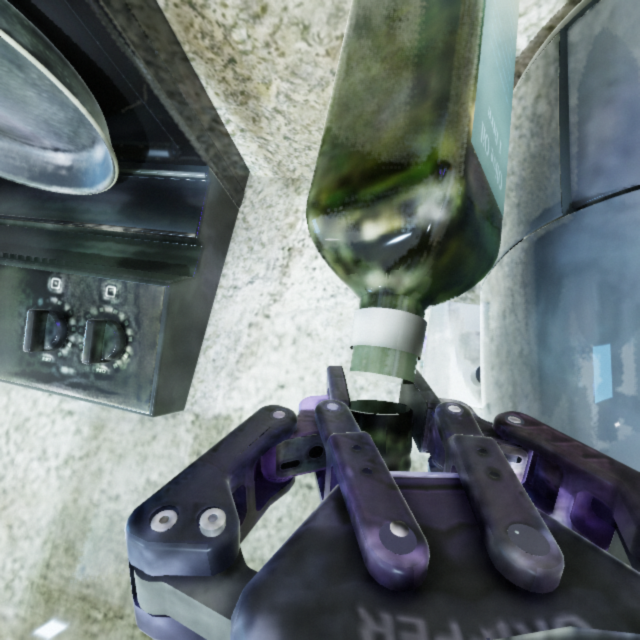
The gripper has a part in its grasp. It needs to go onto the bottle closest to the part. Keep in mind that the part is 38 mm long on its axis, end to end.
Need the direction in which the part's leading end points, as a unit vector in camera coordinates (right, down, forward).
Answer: [0.04, -1.00, 0.03]

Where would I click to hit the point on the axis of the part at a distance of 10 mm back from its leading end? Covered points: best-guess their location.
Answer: (375, 429)

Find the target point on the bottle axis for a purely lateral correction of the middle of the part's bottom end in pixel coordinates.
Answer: (376, 406)

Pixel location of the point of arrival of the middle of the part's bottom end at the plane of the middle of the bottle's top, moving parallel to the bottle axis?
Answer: (380, 379)

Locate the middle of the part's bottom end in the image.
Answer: (376, 406)

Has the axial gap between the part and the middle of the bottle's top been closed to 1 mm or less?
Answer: No

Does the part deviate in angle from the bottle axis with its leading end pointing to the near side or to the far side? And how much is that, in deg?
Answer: 13 degrees to the near side

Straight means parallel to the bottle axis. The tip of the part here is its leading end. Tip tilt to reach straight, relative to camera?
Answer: 13° away from the camera.

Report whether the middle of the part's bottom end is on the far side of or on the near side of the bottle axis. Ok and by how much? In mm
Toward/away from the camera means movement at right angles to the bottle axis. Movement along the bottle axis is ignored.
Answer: Can't tell exactly from this view: somewhere between 2.0 mm to the far side and 19.0 mm to the far side. I'd look again from closer, or from another side.

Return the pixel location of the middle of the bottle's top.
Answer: (381, 378)
